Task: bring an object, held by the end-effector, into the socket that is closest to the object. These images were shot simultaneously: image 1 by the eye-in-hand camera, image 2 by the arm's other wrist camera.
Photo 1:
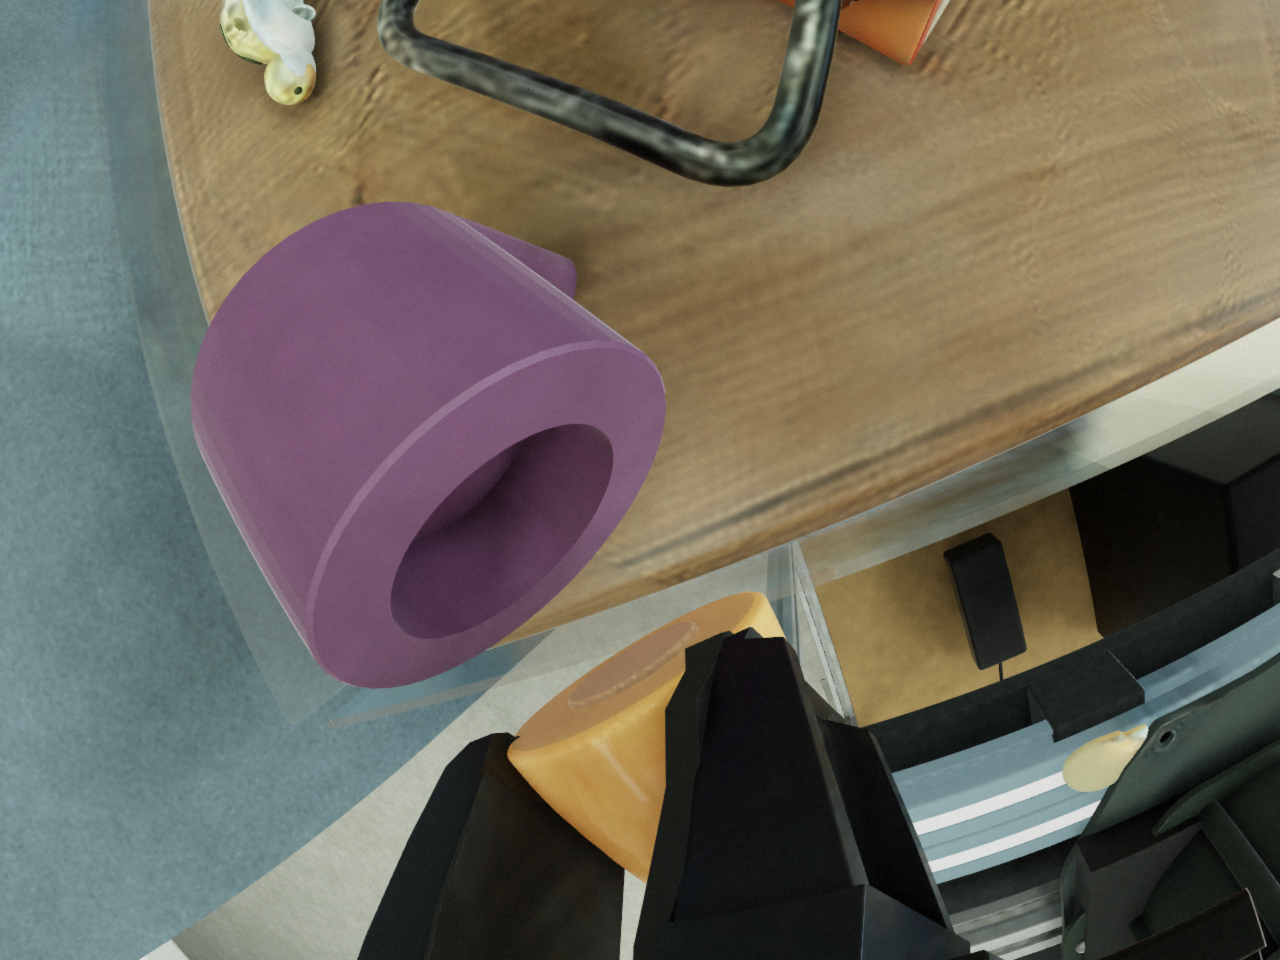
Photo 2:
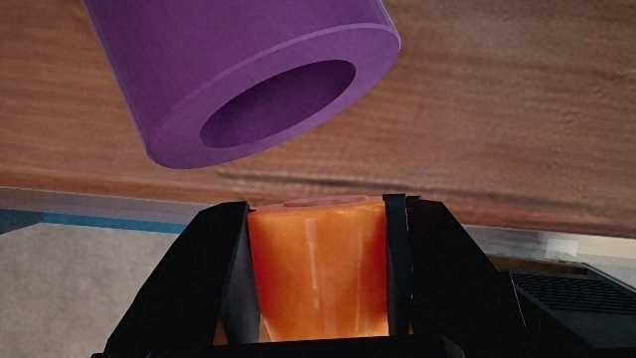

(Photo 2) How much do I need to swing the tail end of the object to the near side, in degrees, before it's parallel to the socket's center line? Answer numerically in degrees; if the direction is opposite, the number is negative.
11

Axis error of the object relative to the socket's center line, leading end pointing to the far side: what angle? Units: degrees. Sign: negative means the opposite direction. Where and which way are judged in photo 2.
-11

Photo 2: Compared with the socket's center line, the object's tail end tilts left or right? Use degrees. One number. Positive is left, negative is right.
21

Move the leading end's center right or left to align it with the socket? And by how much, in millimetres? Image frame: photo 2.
0.4 mm right
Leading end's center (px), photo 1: (626, 661)
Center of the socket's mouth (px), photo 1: (510, 539)
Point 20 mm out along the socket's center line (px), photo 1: (613, 646)
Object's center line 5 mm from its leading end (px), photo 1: (647, 694)
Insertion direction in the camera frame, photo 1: [-0.70, -0.62, 0.35]
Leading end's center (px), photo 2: (320, 198)
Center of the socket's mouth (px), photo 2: (279, 107)
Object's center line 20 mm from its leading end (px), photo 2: (328, 291)
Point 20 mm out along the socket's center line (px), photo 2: (318, 188)
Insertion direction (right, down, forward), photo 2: [-0.43, -0.89, 0.17]
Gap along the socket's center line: 22.3 mm
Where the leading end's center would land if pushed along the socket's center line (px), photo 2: (277, 108)
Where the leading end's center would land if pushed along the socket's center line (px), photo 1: (510, 541)
